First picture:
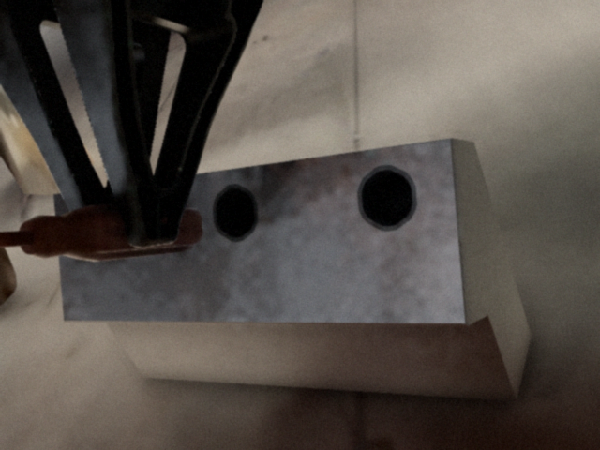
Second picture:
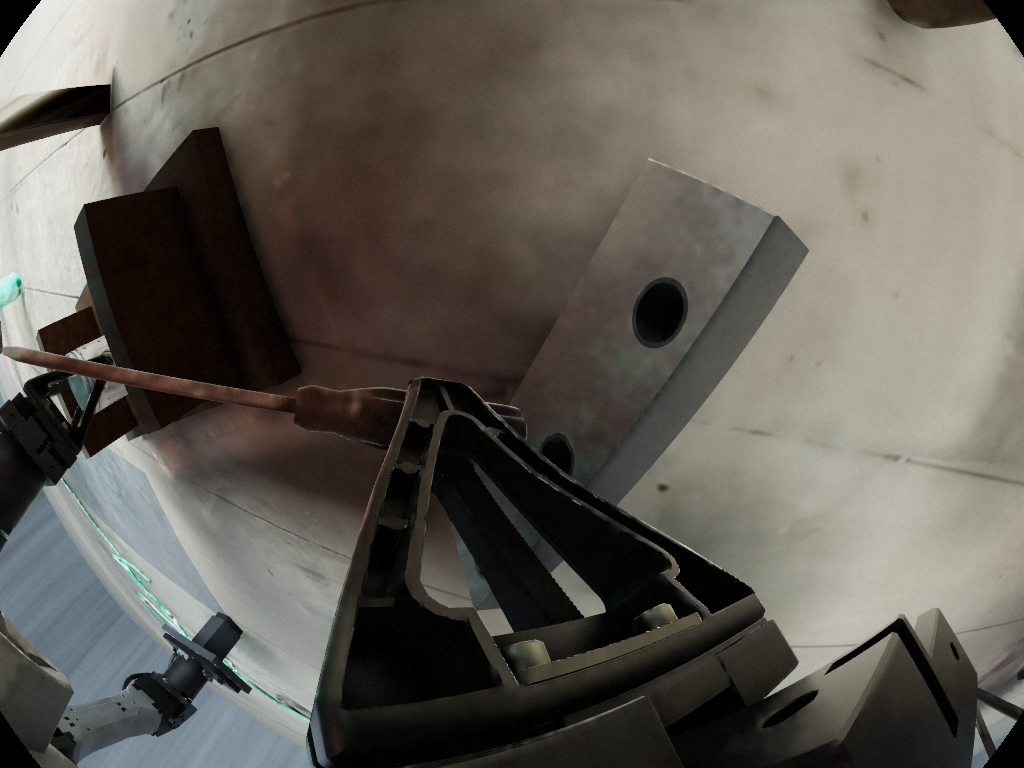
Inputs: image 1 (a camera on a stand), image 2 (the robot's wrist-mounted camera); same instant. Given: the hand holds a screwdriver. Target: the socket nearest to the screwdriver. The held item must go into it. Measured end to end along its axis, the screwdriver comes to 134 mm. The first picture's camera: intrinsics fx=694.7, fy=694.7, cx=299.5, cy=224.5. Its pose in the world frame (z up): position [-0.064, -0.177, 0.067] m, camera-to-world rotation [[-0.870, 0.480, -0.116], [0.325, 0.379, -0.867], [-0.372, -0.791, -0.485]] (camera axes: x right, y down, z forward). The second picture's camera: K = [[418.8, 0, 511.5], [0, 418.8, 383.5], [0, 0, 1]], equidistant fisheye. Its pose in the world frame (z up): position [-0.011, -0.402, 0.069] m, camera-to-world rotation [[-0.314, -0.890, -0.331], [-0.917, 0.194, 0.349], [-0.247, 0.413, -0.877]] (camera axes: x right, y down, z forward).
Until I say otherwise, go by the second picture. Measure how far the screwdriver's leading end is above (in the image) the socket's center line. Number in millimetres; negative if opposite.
6.8

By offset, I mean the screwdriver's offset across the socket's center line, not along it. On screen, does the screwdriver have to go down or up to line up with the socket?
Down

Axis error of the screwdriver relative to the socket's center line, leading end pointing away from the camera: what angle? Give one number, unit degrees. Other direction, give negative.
-0.7

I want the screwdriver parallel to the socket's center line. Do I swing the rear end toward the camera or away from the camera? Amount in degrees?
Toward, 0.7°

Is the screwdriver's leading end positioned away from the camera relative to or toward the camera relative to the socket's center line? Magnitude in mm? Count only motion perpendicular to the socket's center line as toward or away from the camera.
Toward, 2.2 mm

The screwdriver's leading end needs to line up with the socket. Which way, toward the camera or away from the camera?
Away

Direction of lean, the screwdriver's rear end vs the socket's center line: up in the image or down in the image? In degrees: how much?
Down, 0.8°

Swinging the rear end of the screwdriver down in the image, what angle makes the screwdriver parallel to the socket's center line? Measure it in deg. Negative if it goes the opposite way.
-0.8
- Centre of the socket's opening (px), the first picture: (235, 212)
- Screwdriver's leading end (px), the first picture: (189, 226)
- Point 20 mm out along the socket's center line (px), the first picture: (191, 215)
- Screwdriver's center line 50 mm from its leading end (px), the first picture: (47, 236)
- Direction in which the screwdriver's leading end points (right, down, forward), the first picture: [0.51, -0.04, 0.86]
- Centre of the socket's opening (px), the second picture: (554, 463)
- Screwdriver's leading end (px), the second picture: (517, 434)
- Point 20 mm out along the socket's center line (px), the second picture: (491, 458)
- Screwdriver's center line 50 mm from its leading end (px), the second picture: (318, 409)
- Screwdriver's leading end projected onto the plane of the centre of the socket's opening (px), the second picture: (561, 440)
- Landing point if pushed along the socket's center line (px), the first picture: (219, 224)

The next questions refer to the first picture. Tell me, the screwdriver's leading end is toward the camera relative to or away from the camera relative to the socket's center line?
Away

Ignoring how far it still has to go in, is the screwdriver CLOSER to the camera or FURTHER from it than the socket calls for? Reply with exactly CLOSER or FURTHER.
FURTHER
